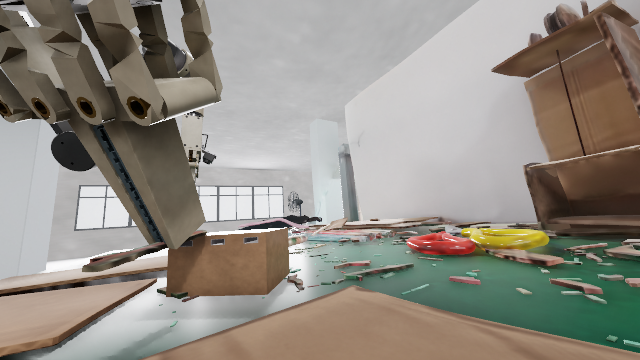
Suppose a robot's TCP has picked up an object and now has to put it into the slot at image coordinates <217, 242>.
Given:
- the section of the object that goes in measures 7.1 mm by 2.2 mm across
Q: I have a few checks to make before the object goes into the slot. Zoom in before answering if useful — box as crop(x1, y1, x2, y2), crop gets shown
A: crop(160, 180, 260, 280)
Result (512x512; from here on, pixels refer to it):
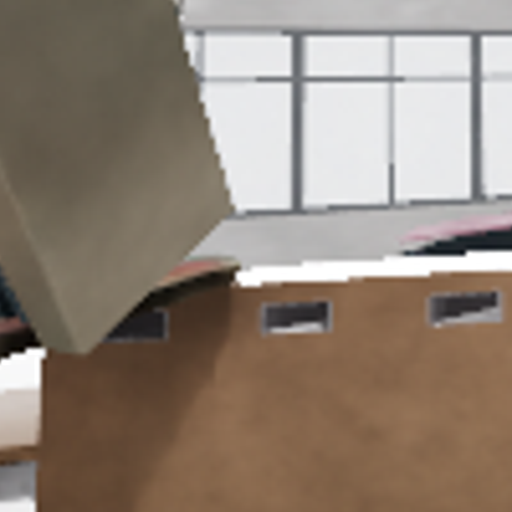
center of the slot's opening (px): x=296, y=317
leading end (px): x=228, y=264
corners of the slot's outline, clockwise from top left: x=263, y=305, x=328, y=302, x=328, y=329, x=263, y=333
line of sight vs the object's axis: 38°
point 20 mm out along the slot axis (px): x=176, y=341
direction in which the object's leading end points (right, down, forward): [0.16, 0.02, 0.99]
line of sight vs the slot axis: 32°

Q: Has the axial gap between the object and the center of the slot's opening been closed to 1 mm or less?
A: no
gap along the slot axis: 3.3 mm
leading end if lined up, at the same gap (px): x=279, y=320
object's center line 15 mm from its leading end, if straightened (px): x=133, y=274
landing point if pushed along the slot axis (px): x=246, y=262

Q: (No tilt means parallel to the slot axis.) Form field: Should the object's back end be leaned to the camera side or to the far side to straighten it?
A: The back end should be leaned 3° to the camera side.

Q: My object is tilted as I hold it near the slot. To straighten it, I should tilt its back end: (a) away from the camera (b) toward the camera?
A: b

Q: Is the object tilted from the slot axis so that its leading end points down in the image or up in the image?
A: up

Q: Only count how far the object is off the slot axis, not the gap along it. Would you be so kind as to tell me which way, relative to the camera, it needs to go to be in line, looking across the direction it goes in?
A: Toward the camera

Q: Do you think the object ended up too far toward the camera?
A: No

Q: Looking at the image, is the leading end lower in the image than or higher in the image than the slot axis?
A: higher

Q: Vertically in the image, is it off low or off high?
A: High
